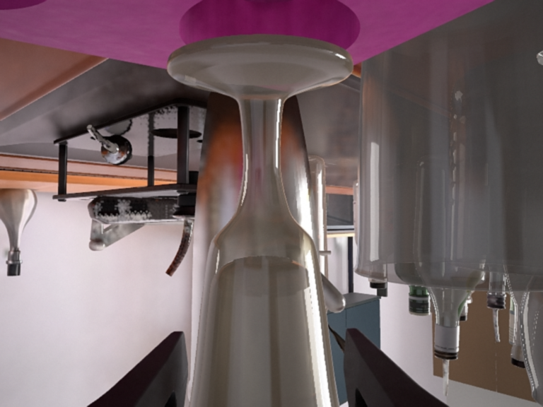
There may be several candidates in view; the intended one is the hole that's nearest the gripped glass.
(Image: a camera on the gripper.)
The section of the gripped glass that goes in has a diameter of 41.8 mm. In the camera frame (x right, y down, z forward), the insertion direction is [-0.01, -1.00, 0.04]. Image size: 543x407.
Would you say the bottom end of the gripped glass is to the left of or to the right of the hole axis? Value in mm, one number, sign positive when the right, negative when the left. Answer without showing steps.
-2
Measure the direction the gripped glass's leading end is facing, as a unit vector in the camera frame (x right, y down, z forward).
[-0.01, -1.00, -0.06]
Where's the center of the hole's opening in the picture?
(269, 36)
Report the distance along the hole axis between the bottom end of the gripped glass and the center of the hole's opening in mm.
9 mm
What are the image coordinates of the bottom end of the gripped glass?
(260, 65)
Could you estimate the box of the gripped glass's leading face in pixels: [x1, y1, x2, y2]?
[166, 33, 353, 85]
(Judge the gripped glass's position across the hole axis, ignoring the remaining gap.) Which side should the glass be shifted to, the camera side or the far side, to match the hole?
The far side, 5 mm.
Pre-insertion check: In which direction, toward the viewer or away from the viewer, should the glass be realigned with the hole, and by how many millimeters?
Away from the viewer, 5 mm
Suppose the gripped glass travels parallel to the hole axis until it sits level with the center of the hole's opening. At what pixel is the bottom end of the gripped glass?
(260, 27)
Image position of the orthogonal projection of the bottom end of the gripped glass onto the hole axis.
(269, 72)
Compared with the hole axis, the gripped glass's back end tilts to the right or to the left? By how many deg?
0°
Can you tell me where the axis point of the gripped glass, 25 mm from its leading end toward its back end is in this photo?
(261, 174)
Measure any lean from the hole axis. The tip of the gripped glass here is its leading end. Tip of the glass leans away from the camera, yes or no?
No
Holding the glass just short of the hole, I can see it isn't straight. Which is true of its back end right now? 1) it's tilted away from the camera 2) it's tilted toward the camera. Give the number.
1
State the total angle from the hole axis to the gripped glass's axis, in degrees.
6
